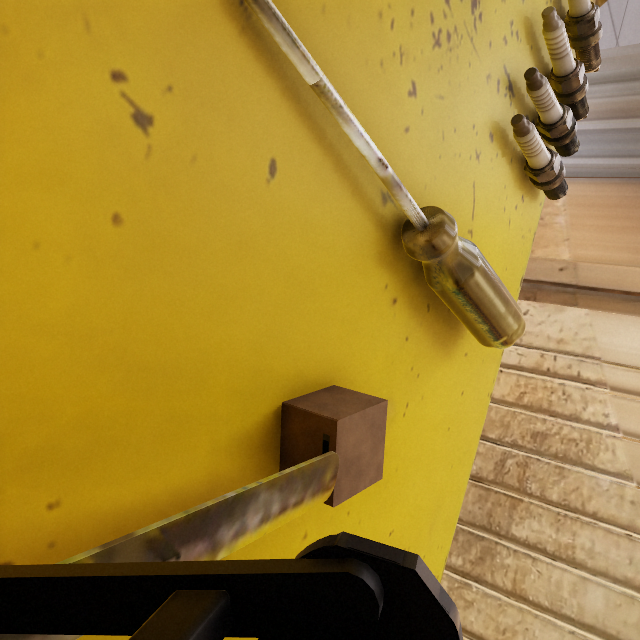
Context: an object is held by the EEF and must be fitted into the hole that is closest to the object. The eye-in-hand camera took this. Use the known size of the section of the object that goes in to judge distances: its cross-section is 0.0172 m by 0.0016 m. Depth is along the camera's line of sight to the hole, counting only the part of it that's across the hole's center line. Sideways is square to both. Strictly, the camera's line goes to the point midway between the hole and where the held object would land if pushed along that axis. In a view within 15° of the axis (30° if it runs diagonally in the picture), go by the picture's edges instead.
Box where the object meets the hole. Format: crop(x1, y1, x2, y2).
crop(180, 370, 430, 620)
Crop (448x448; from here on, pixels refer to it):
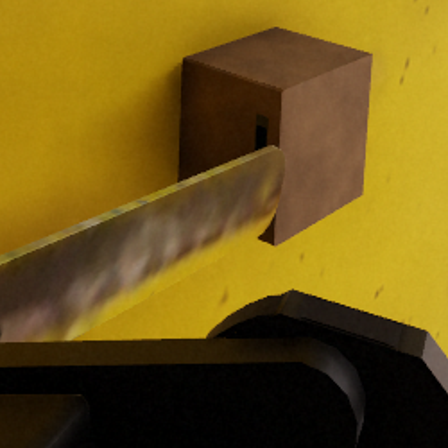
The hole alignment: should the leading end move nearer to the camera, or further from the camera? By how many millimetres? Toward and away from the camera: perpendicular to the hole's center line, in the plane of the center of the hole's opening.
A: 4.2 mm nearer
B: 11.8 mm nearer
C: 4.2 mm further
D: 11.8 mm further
C
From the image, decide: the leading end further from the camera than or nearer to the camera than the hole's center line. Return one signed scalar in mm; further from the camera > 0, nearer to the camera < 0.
-4.2
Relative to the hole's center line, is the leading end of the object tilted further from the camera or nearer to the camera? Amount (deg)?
further, 12°
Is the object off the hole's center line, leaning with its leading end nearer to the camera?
no
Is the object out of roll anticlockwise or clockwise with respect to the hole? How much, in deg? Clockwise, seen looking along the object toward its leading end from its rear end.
clockwise, 4°
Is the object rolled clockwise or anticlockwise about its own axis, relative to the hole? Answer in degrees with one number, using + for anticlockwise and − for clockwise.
-4
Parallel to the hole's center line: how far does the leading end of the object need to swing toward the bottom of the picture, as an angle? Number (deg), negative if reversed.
-1
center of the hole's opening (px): (259, 170)
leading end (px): (279, 183)
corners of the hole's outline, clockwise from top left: (256, 124), (266, 128), (262, 216), (252, 211)
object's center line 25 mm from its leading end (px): (207, 217)
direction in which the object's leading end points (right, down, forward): [0.50, 0.00, 0.86]
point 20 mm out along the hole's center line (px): (189, 205)
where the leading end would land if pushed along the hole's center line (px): (282, 182)
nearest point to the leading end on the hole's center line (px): (255, 172)
